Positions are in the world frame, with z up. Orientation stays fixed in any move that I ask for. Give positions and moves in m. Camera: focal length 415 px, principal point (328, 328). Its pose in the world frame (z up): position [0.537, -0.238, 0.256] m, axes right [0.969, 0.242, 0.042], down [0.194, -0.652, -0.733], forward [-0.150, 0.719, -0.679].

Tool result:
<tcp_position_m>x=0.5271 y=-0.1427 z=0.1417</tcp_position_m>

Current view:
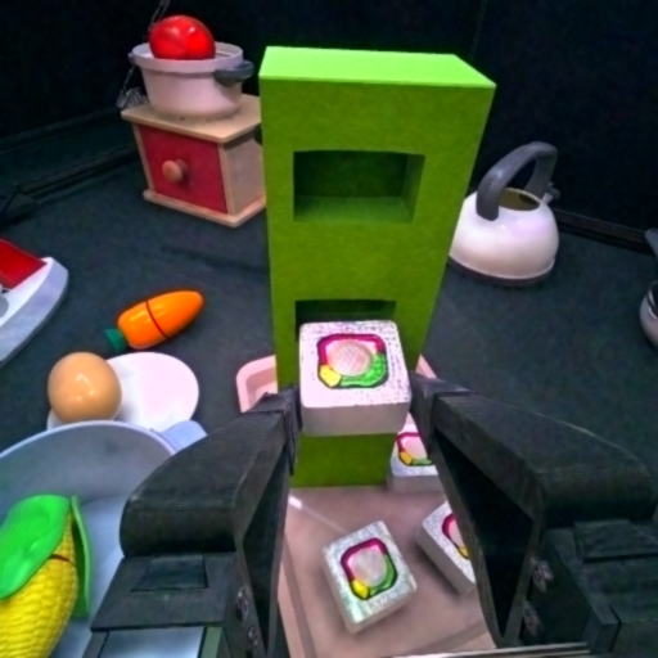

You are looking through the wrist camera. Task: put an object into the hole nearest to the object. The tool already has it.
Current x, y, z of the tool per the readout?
x=0.5271 y=-0.1427 z=0.1417

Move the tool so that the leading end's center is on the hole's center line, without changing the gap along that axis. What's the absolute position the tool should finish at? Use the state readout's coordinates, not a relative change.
x=0.5264 y=-0.1429 z=0.1449
